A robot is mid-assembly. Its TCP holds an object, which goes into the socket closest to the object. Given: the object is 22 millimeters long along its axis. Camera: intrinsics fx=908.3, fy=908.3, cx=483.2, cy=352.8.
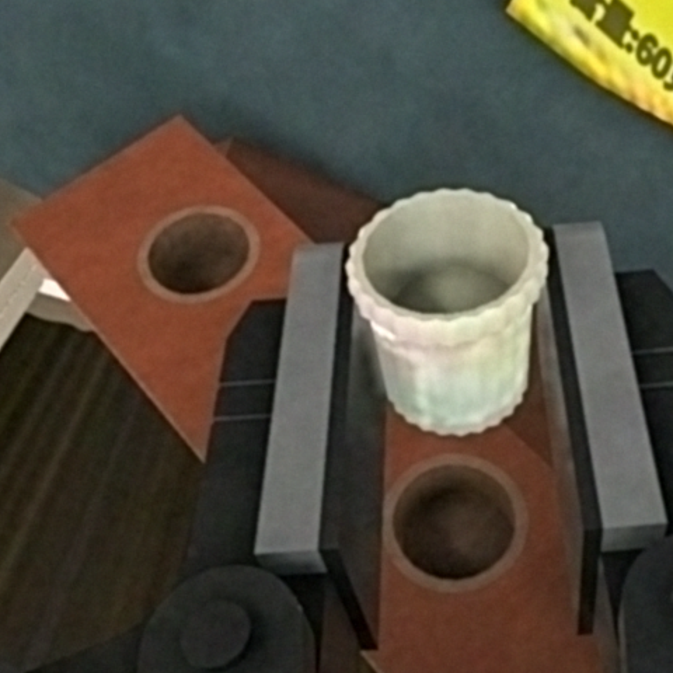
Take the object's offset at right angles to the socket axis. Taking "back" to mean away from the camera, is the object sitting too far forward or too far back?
too far back

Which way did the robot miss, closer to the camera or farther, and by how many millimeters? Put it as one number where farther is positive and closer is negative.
+3 mm

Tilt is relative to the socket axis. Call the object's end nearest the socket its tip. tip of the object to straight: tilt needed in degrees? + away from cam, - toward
+9°

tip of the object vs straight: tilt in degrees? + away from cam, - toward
-9°

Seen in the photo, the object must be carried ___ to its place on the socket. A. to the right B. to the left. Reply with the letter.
B
